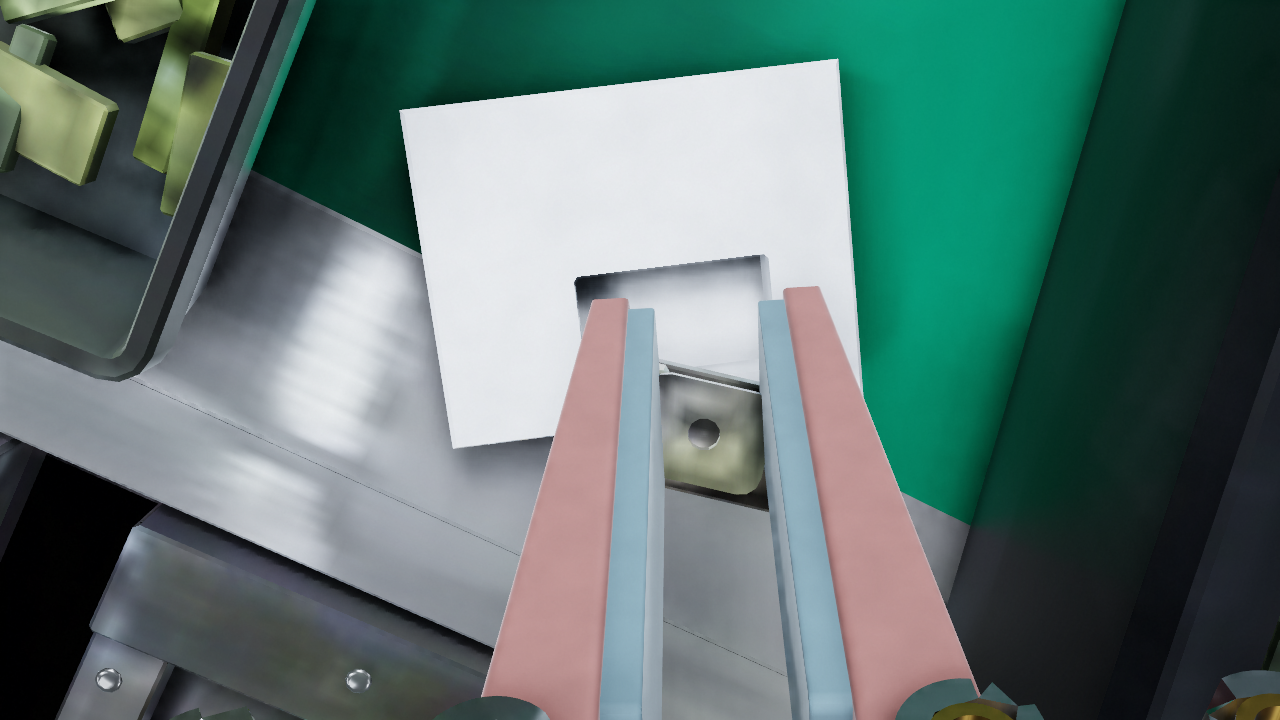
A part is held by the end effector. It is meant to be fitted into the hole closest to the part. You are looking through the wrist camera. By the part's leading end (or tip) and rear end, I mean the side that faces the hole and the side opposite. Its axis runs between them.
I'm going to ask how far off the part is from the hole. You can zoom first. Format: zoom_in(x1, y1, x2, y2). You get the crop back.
zoom_in(430, 120, 920, 610)
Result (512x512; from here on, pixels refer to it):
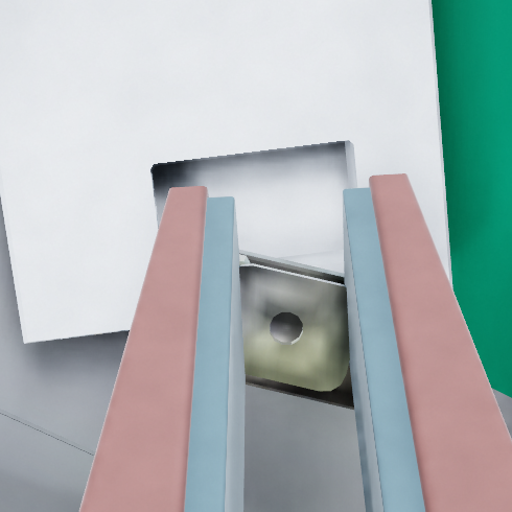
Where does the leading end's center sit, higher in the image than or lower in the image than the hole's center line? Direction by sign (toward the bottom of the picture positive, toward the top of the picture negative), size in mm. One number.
+10
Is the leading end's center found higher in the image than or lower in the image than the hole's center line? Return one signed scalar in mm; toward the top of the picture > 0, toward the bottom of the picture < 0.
-10
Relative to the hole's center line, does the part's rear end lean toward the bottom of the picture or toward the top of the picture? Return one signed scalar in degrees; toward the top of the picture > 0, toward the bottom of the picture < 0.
+7
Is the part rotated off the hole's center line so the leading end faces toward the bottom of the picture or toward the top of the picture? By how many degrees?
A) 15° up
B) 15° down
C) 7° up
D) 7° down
D
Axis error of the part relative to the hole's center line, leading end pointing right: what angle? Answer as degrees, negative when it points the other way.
+7
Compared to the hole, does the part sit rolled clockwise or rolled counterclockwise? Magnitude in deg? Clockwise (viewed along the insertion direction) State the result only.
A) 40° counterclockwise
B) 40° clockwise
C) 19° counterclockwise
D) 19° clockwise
D
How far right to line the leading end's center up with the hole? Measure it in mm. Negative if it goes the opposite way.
0
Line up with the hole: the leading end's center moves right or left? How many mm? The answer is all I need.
0 mm
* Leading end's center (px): (275, 321)
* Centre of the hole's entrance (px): (258, 212)
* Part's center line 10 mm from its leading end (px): (274, 334)
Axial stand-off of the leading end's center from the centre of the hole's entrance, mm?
Hard to tell from nearly end-on: probably 17 to 34 mm. A side view would settle it.
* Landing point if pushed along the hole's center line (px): (259, 278)
